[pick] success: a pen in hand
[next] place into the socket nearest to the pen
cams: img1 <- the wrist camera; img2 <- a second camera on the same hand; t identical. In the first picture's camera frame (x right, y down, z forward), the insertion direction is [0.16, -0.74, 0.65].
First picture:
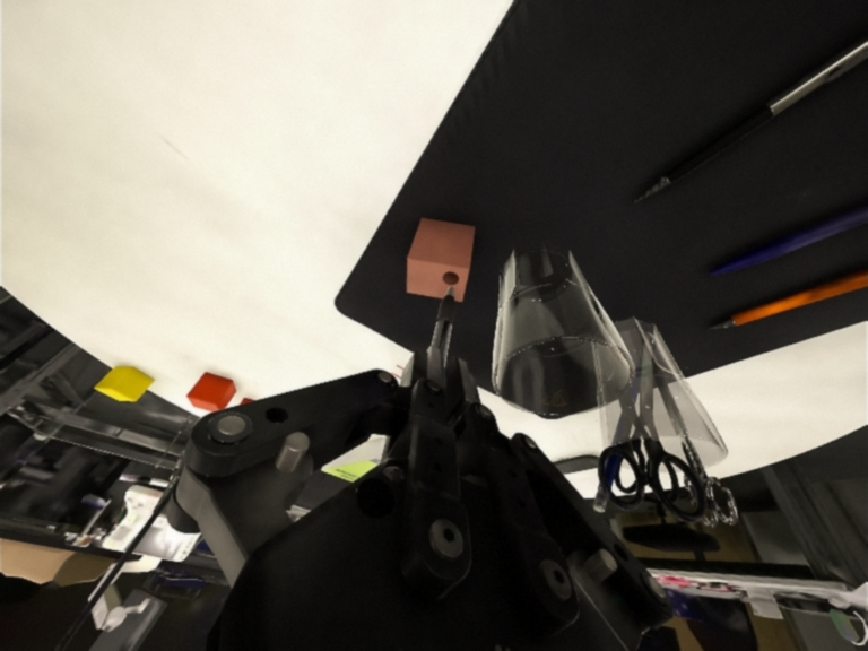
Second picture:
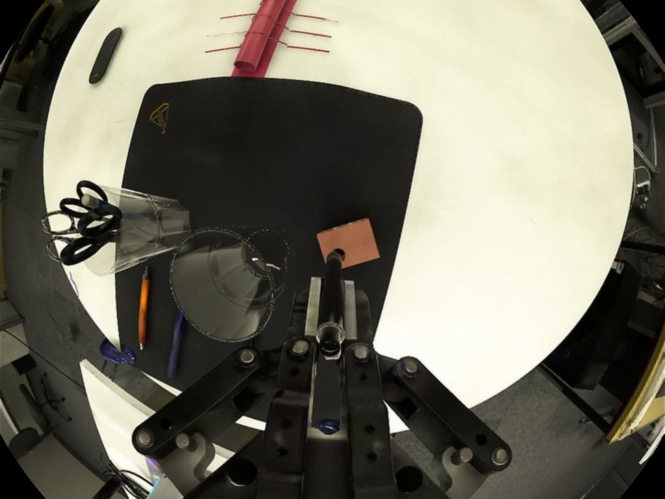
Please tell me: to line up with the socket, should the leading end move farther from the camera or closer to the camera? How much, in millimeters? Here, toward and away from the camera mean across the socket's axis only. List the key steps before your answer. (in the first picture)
Leading end at (451,287), socket at (450,278)
Gap along the axis ≈ 5.4 mm
Pushed straight in, it lands at (452,282)
Its miss has a component of 3.9 px farther from the camera
Scale that way ≈ 1.07 px/mm
Offset = 3.9 / 1.07 = 3.6 mm
Final answer: closer, 3.6 mm

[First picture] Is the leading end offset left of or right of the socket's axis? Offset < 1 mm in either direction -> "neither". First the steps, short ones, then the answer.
Leading end at (451,287), socket at (450,278)
Gap along the axis ≈ 5.4 mm
Pushed straight in, it lands at (452,282)
Its miss has a component of 2.6 px right
Scale that way ≈ 1.39 px/mm
Offset = 2.6 / 1.39 = 1.9 mm
Final answer: right

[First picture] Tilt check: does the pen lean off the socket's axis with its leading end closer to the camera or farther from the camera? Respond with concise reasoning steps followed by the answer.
If it were straight, the pen would be seen about 42° from end-on
It's seen about 36° from end-on
Its rear end leans 42 - 36 = 6° closer to the camera, so its leading end points farther from the camera
Final answer: farther
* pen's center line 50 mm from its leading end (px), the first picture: (441,336)
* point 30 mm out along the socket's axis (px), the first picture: (445,307)
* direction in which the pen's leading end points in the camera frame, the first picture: [0.16, -0.68, 0.72]
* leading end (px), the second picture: (334,252)
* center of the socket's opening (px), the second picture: (338,255)
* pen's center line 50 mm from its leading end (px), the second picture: (333,271)
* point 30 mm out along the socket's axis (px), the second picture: (336,262)
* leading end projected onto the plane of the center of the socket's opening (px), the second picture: (334,252)

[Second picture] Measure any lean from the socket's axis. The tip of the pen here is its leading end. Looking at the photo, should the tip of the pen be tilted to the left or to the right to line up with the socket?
To the right.

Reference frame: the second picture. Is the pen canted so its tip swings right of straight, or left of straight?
Left
